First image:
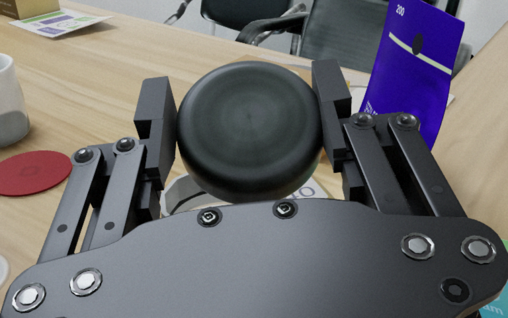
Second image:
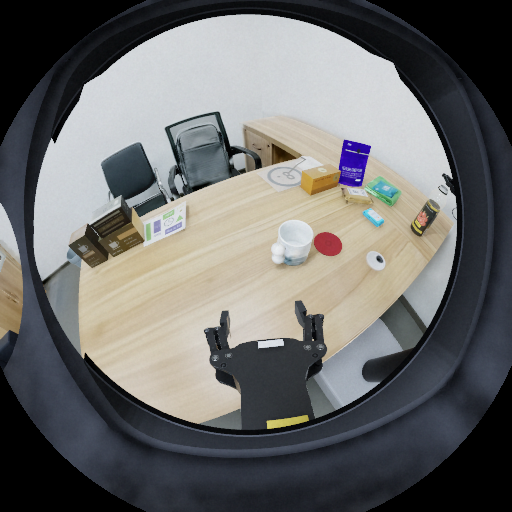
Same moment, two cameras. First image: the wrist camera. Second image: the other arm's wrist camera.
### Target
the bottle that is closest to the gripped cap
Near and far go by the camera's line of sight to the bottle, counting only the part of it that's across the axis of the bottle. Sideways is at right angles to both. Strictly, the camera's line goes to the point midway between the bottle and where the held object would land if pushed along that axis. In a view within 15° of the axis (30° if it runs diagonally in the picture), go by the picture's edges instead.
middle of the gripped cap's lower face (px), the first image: [251, 139]
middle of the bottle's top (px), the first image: [217, 196]
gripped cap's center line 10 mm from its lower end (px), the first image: [249, 121]
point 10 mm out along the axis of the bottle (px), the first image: [216, 169]
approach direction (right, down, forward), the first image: [0.00, 0.85, 0.53]
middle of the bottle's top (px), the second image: [444, 187]
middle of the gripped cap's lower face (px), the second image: [445, 181]
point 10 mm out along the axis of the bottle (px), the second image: [445, 185]
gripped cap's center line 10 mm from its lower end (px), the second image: [447, 180]
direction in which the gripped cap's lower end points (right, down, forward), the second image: [-0.41, 0.28, 0.87]
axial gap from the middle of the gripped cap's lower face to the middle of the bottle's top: 19 mm
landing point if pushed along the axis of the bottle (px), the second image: [443, 185]
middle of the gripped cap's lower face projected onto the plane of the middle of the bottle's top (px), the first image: [251, 192]

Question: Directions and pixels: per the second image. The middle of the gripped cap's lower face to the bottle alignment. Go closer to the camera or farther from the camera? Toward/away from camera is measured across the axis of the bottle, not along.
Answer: closer

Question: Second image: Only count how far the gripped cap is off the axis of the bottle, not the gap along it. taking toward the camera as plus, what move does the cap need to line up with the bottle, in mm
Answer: +8 mm

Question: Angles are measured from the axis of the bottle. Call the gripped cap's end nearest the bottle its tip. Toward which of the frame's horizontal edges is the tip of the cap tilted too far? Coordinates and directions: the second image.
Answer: Toward the top edge

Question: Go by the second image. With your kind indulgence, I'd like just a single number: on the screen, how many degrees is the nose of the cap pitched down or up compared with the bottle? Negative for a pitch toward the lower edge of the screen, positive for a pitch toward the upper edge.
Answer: +27.9°

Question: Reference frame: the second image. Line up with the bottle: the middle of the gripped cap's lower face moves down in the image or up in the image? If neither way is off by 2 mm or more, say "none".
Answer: down

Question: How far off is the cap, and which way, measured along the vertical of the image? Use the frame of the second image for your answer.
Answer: 7 mm toward the top

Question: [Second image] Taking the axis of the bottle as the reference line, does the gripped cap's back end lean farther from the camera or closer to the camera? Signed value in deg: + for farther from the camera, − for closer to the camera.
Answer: 15.8

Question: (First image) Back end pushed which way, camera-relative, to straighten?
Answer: Away from the camera.

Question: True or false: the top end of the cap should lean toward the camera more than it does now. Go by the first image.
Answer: False
